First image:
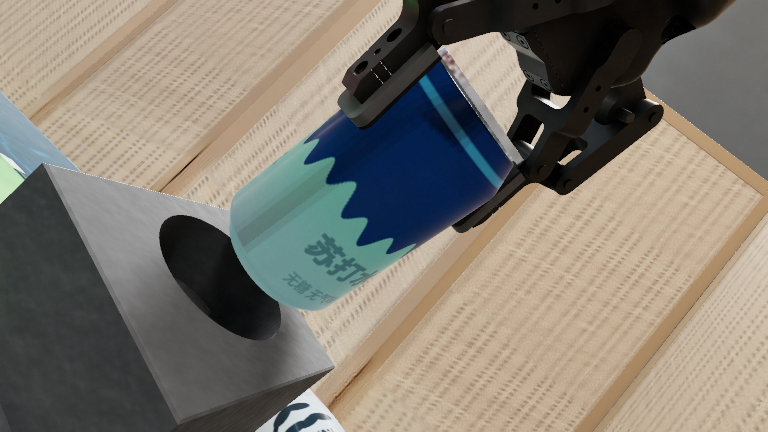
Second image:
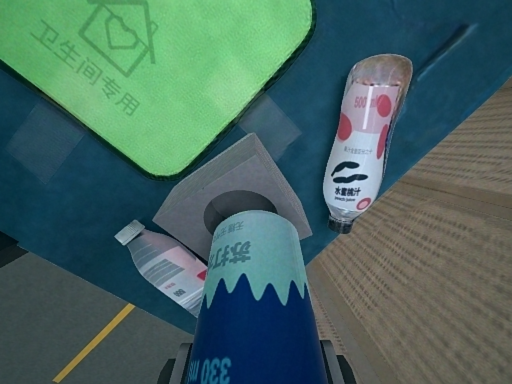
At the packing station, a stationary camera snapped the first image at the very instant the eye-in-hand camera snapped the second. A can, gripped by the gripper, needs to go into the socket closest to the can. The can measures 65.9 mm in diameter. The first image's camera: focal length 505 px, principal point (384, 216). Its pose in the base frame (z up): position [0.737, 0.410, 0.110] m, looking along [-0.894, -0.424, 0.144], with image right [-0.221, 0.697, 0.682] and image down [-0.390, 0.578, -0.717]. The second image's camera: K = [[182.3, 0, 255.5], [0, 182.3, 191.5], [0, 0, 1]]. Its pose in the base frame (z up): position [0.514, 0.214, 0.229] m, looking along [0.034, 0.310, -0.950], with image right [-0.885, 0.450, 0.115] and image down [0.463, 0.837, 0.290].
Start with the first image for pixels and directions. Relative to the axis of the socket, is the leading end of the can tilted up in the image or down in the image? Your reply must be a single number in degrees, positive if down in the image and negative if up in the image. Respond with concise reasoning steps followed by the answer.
Leading end at (273, 256)
50 mm back along its center line: (357, 195)
If it were straight, that would be at (354, 186)
The difference has a component of 8.2 px down in the image
At about 2.29 px/mm, that's 8.2 / 2.29 = 3.6 mm
Its back end leans asin(3.6 / 50) = 4° that way, so its leading end points up in the image
So: -4
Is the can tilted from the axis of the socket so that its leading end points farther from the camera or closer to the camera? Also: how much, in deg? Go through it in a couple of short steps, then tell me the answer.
If it were straight, the can would be seen about 69° from end-on
It's seen about 61° from end-on
Its back end leans 69 - 61 = 8° closer to the camera, so its leading end points farther from the camera
So: Farther, 8 deg
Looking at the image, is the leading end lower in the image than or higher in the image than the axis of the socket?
Lower
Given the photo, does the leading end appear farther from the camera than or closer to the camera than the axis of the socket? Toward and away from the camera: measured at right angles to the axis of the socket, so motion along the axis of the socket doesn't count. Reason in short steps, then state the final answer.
The first image: leading end at (273, 256), socket at (225, 275)
The second image: leading end at (255, 230), socket at (241, 221)
Let g be the gap along the axis, d the offset away from the first image's camera, and s the offset downward in the first image
s ≈ 7.7 mm
In the first image it looks 20.9 mm out along the axis: 0.9 g + 0.44 d - 0.01 s = 20.9
In the second image it looks 7.3 mm out along the axis: 0.69 g - 0.64 d + 0.34 s = 7.3
Solving: g = 17.6 mm, d = 11.7 mm
So: Farther
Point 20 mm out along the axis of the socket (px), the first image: (258, 246)
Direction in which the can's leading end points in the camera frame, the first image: [-0.79, 0.55, 0.28]
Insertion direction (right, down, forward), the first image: [-0.76, 0.64, 0.15]
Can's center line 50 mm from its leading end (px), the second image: (256, 298)
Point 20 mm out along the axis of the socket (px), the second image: (240, 237)
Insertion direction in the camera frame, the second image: [-0.02, -0.56, 0.83]
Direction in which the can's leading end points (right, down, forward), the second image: [-0.01, -0.68, 0.73]
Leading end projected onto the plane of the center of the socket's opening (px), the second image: (255, 216)
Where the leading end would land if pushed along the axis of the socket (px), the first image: (245, 280)
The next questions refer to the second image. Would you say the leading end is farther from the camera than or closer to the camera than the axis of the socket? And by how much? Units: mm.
Closer, 6.0 mm
